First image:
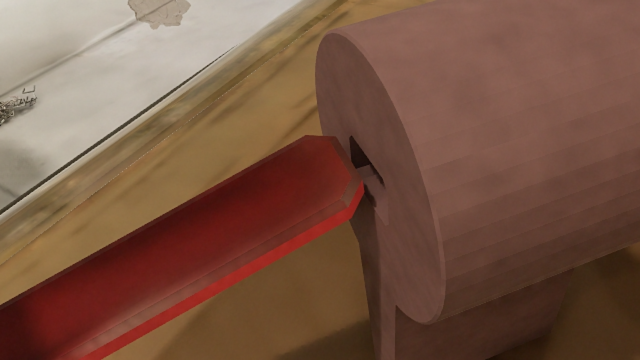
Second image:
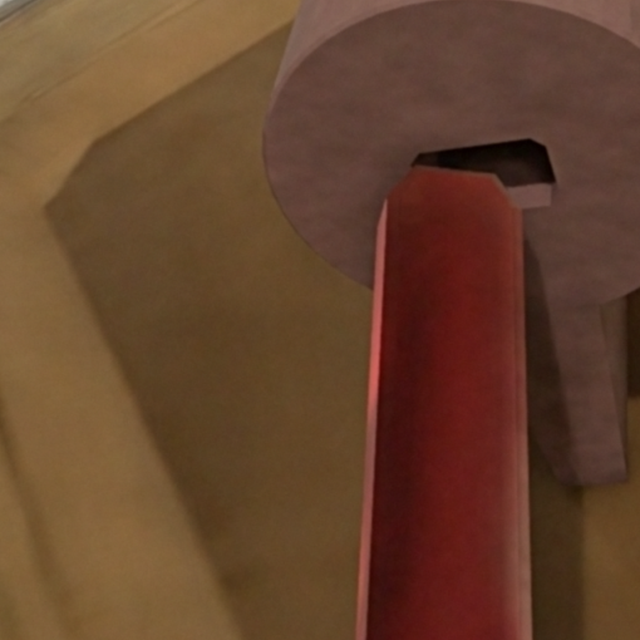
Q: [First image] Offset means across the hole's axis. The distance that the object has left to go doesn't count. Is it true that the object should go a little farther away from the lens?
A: No

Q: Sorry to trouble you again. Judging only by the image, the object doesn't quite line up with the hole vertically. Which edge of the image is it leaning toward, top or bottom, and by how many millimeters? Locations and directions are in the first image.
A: Top, 4.8 mm

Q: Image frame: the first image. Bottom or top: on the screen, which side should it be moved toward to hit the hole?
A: bottom

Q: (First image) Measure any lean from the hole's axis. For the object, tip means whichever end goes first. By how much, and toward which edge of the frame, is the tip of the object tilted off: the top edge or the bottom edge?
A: 10° toward the top edge

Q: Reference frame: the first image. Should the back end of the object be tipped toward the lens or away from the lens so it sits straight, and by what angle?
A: Toward the lens, 9°
